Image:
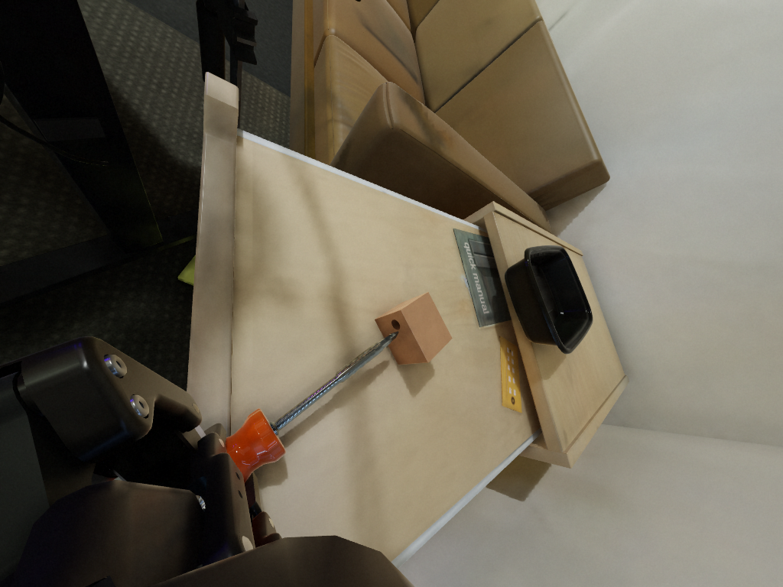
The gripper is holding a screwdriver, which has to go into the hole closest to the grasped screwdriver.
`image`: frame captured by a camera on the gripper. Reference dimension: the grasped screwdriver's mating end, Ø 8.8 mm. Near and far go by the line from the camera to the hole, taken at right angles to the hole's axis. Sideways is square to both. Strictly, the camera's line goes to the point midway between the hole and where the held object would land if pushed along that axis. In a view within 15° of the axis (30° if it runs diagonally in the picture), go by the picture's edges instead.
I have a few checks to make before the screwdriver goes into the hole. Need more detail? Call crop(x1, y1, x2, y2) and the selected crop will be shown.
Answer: crop(340, 290, 440, 390)
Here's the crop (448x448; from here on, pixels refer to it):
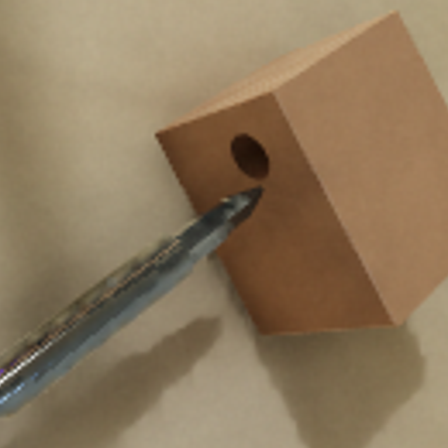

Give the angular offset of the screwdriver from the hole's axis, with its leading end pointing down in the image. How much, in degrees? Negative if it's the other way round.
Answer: -1

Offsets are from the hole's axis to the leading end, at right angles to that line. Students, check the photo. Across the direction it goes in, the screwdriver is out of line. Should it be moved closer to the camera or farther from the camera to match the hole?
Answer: Farther

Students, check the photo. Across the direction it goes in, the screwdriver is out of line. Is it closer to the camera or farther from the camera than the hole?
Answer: Closer

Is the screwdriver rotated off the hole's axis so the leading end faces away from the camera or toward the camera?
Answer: Toward

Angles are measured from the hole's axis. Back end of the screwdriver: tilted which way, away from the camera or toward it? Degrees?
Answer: Away from the camera, 6°

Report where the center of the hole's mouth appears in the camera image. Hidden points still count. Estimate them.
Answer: (250, 157)

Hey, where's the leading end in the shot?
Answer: (261, 188)

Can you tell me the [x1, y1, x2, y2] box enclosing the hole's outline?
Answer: [231, 134, 269, 179]

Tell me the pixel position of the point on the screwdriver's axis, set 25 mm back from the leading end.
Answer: (164, 264)

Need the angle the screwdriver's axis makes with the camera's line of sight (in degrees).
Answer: 58 degrees

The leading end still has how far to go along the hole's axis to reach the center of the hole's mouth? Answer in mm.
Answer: 4.4 mm

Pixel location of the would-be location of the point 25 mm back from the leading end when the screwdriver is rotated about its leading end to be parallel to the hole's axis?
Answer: (168, 258)

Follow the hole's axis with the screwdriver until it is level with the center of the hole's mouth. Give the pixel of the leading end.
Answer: (276, 177)
